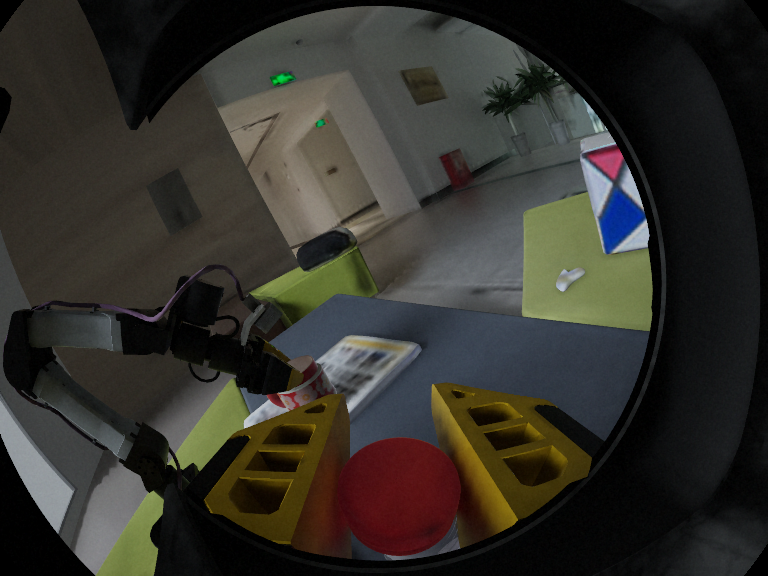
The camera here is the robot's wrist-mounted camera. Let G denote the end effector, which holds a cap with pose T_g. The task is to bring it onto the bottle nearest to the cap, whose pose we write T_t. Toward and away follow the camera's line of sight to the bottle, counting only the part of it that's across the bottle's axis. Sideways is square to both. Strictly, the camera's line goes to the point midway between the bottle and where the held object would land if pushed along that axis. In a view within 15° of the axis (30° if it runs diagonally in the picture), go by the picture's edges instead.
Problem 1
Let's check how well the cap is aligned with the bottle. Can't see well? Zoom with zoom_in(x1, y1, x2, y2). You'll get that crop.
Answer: zoom_in(330, 376, 530, 576)
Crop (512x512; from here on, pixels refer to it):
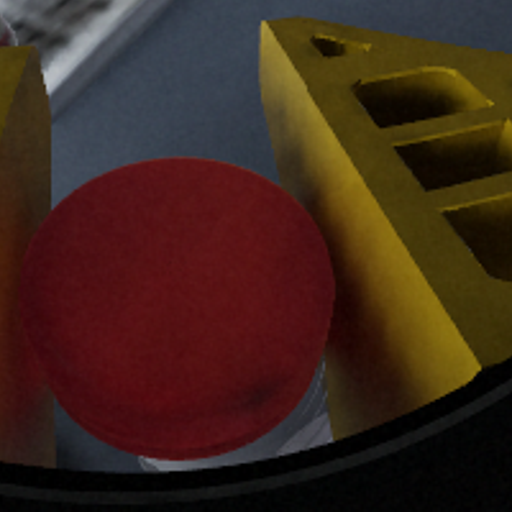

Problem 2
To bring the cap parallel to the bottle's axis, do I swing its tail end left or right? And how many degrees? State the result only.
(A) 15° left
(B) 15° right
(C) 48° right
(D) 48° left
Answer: A

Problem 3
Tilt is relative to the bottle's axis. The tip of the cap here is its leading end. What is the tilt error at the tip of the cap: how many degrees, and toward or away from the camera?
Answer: 18° away from the camera

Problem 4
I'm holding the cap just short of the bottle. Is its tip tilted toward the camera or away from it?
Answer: Away from the camera.
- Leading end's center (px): (180, 336)
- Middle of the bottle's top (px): (206, 360)
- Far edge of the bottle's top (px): (144, 298)
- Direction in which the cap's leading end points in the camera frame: [0.07, 0.89, 0.44]
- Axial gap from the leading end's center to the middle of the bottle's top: 7.1 mm
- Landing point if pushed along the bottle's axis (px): (205, 360)
